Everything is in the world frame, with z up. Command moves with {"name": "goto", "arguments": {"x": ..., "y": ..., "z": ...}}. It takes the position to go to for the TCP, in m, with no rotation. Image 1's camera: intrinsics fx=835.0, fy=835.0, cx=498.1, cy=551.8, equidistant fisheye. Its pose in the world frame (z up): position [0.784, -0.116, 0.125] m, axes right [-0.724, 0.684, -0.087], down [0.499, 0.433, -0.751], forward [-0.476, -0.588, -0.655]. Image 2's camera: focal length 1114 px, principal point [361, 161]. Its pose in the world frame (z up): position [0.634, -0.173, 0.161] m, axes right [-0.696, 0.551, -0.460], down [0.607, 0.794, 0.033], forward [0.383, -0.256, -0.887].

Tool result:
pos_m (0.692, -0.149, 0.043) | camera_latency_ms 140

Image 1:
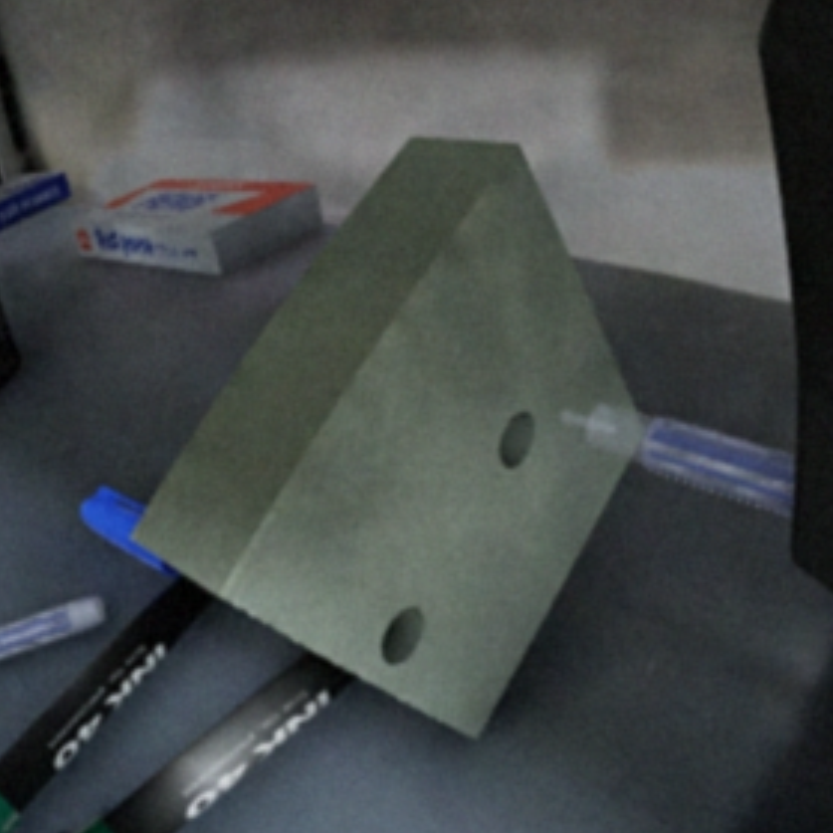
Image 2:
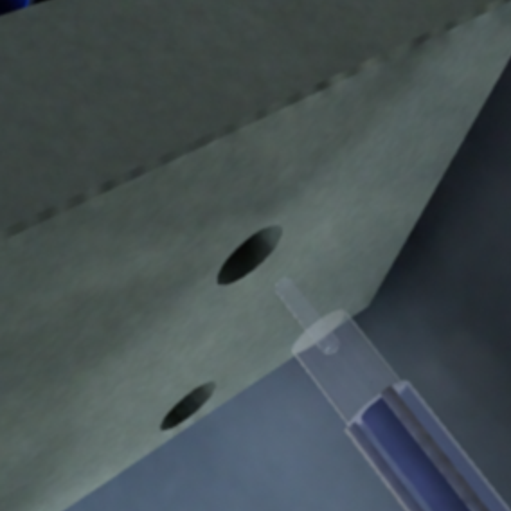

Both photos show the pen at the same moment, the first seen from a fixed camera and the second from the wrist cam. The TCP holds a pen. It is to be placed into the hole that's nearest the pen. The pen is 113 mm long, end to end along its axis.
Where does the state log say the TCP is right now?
(0.692, -0.149, 0.043)
